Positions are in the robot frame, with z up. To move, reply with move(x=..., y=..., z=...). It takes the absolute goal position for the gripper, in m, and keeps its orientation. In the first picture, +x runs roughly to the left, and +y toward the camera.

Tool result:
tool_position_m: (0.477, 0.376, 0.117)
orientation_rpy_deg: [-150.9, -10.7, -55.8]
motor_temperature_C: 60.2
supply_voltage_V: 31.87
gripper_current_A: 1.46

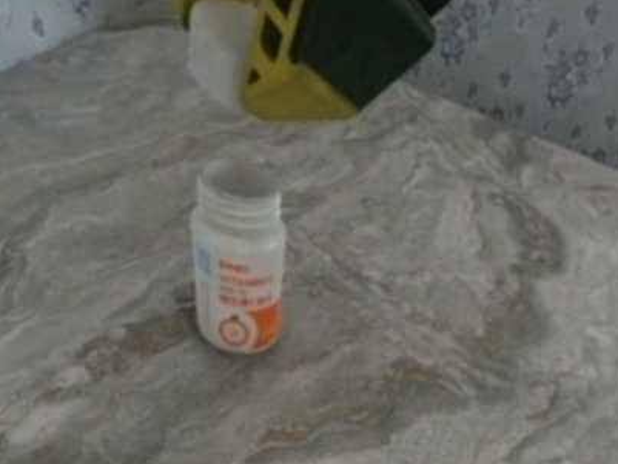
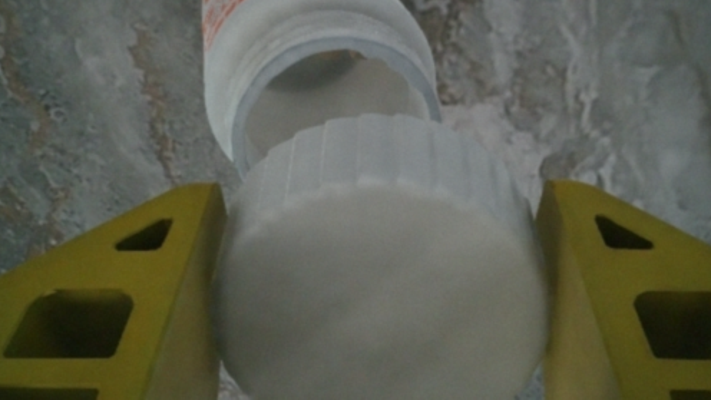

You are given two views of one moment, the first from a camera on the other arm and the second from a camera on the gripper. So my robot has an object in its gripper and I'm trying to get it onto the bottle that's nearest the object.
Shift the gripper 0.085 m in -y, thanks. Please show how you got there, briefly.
Now at (0.477, 0.376, 0.117)
Move by (0.000, -0.085, 0.000)
x: 0.477 + 0.000 = 0.477
y: 0.376 - 0.085 = 0.291
z: 0.117 + 0.000 = 0.117
=> move(x=0.477, y=0.291, z=0.117)
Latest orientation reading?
[-150.9, -10.7, -55.8]
